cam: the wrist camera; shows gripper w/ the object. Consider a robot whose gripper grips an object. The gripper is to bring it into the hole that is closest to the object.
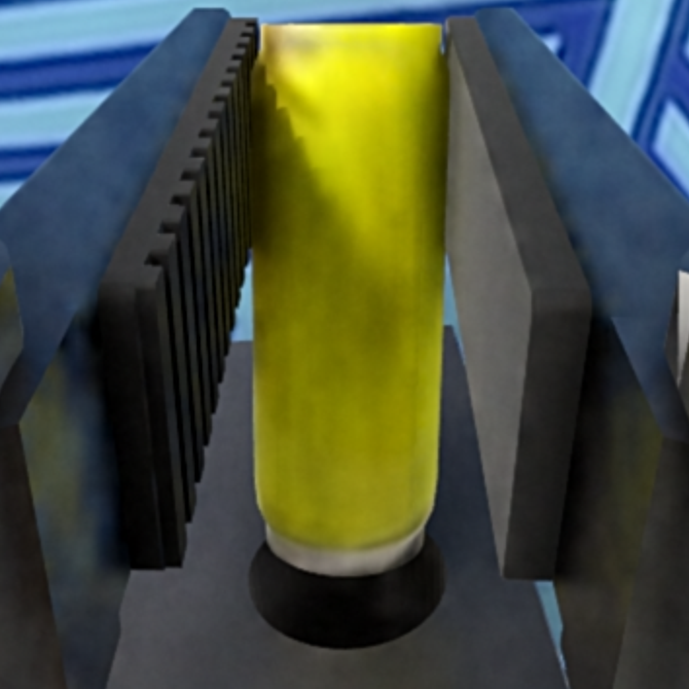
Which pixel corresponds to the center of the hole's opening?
[346, 572]

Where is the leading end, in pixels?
[344, 534]

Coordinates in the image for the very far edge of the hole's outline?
[342, 506]

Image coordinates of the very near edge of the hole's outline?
[352, 649]

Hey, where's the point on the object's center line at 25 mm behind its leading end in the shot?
[347, 329]

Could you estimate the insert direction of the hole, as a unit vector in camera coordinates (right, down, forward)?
[0.07, 0.88, 0.48]

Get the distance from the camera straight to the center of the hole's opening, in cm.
12.4 cm

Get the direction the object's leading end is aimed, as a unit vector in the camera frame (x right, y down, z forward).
[0.00, 0.96, 0.27]

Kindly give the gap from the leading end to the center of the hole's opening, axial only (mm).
5.6

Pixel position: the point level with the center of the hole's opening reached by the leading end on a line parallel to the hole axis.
[347, 570]

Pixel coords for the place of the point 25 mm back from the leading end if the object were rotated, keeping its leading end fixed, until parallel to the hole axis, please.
[332, 351]

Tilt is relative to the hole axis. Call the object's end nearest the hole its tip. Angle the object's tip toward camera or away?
away

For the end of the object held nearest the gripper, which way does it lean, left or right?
right

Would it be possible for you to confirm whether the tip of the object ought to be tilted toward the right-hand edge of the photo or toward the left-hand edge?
It ought to be tilted toward the right-hand edge.
